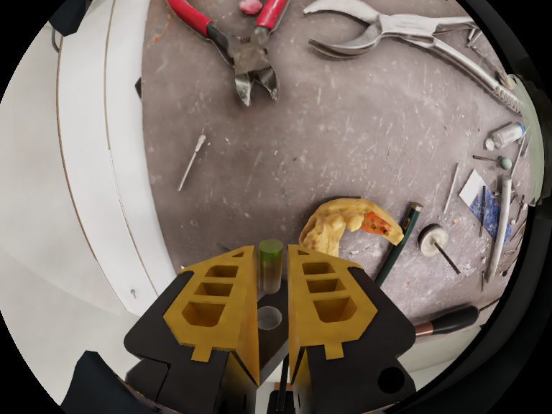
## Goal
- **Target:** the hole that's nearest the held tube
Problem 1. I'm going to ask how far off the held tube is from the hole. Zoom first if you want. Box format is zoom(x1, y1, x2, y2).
zoom(190, 220, 330, 360)
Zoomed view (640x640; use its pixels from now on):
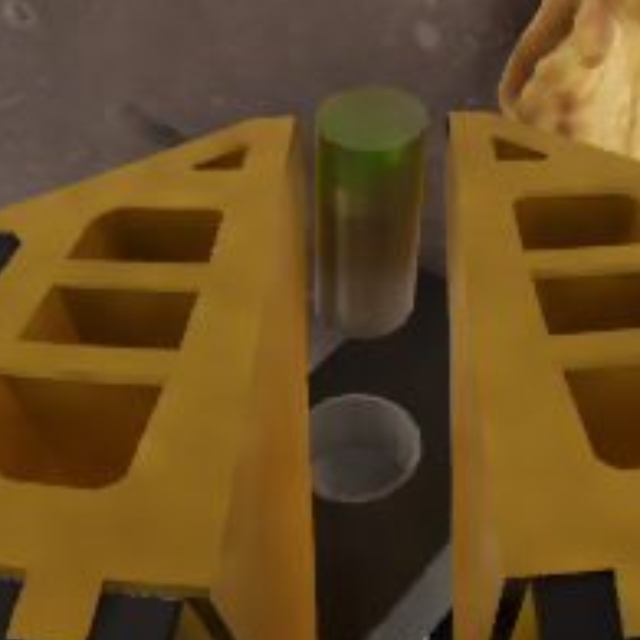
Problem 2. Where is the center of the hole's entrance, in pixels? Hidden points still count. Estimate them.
(354, 446)
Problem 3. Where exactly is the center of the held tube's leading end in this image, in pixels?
(363, 302)
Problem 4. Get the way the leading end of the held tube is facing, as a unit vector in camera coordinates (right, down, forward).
[-0.04, 0.92, 0.39]
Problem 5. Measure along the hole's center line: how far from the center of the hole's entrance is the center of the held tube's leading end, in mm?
23.5 mm
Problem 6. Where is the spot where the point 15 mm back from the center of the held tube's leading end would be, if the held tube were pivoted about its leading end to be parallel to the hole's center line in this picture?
(366, 206)
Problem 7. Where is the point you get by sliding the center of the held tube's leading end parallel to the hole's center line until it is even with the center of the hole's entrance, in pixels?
(360, 419)
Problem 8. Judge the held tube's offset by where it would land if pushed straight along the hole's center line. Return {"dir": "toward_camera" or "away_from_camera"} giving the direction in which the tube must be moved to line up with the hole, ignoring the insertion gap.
{"dir": "toward_camera"}
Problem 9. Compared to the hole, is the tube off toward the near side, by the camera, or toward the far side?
Toward the far side, 4.5 mm.
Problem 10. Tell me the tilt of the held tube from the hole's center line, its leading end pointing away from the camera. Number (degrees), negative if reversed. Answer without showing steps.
-1
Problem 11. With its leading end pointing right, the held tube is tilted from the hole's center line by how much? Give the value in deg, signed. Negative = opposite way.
0
